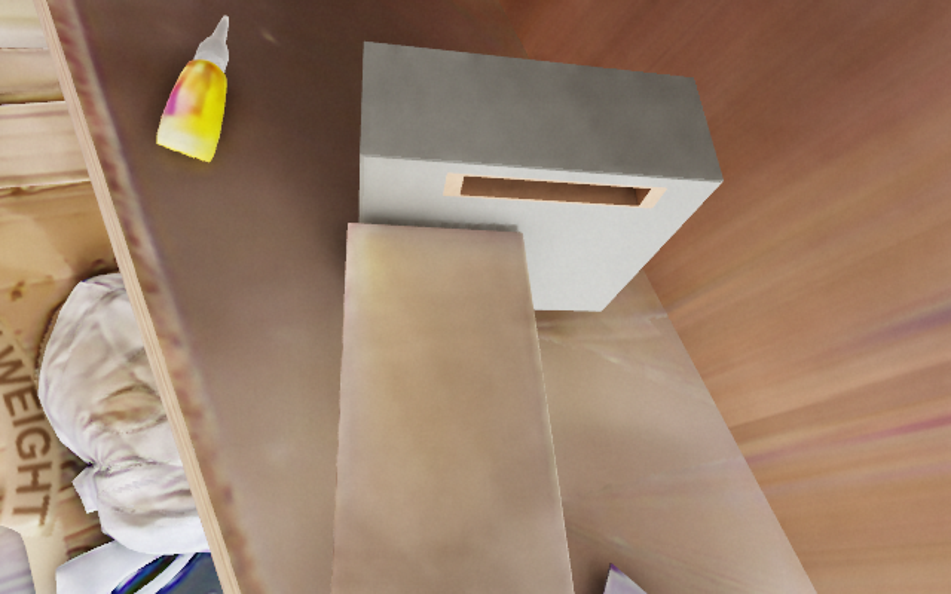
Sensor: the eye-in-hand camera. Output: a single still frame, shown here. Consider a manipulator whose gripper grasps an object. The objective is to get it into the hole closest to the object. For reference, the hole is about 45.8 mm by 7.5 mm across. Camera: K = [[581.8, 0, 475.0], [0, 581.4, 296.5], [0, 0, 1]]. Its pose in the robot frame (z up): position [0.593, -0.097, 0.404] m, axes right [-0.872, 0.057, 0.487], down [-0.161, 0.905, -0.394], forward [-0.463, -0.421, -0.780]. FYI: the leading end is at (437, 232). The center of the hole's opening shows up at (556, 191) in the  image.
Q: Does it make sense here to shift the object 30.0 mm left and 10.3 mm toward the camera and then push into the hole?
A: Not yet. That move goes the wrong way. Tilt the object's back end 5° away from the camera, pivoting on its leading end. Roll it 3° counterclockwise, as seen from its back end. Shift the object 30.0 mm right and 10.3 mm toward the camera. Then slide it straight in.
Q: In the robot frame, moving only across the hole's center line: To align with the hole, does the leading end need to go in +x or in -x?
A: -x
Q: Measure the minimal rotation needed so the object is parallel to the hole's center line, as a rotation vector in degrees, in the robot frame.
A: [-5, 0, 2]
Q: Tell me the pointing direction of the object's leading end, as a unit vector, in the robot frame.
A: [-0.03, -1.00, -0.09]
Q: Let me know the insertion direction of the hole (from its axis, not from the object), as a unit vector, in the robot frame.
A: [0.00, -1.00, 0.00]
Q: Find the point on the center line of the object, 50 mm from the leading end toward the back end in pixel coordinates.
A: (447, 422)
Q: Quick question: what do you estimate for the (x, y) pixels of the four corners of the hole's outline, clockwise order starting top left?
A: (464, 175), (652, 188), (638, 206), (458, 195)
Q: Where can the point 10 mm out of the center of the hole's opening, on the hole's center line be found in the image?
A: (561, 227)
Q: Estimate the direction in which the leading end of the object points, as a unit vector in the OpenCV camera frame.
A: [-0.08, -0.86, 0.50]
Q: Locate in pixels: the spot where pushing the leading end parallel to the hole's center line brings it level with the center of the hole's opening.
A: (437, 225)
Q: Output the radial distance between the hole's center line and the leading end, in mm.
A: 31.7 mm
